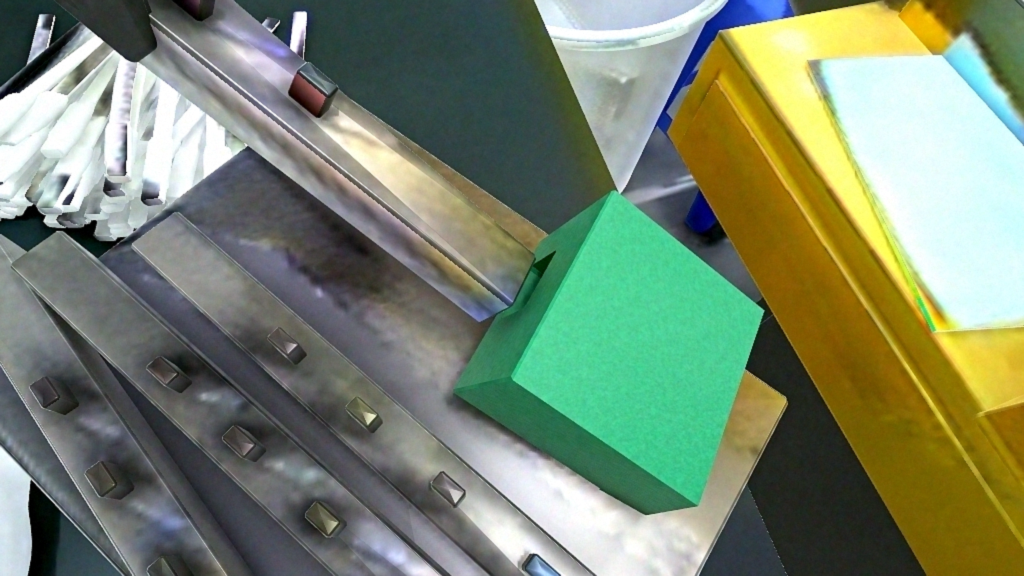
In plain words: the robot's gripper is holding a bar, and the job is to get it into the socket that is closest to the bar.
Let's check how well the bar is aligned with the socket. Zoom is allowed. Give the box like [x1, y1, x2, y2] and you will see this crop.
[280, 90, 630, 440]
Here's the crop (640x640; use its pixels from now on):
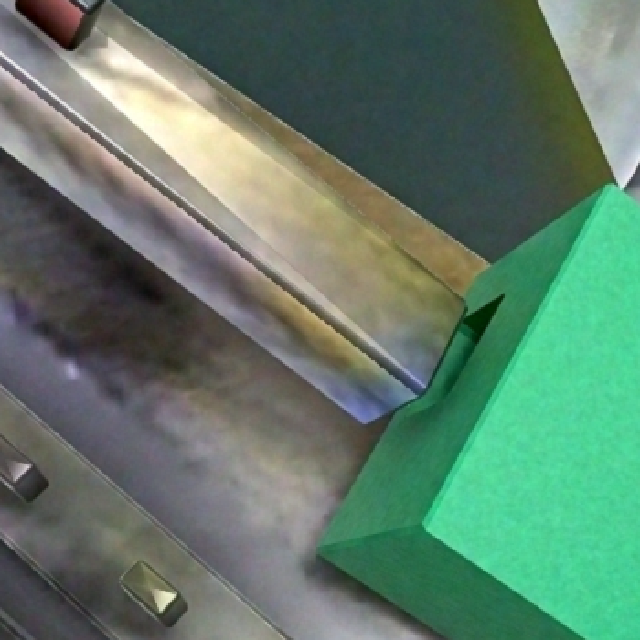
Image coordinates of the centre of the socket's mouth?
(452, 357)
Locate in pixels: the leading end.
(420, 366)
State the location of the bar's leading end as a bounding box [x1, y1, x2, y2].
[366, 302, 474, 430]
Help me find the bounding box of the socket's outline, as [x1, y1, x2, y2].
[400, 290, 507, 420]
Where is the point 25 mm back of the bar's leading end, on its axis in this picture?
(281, 256)
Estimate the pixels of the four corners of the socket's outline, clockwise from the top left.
(457, 322), (507, 290), (447, 397), (400, 420)
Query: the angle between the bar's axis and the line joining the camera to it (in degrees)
73
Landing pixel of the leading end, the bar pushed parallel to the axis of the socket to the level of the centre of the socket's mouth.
(440, 381)
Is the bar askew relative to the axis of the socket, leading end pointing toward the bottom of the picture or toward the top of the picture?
Down
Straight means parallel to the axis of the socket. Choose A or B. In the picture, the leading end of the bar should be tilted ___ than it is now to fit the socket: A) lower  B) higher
B
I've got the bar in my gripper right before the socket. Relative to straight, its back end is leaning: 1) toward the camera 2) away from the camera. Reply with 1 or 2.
1
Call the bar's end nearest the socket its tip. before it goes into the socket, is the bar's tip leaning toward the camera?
no
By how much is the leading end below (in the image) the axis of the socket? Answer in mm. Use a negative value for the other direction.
3.9
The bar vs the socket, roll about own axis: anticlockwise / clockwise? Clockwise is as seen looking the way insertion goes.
Anticlockwise
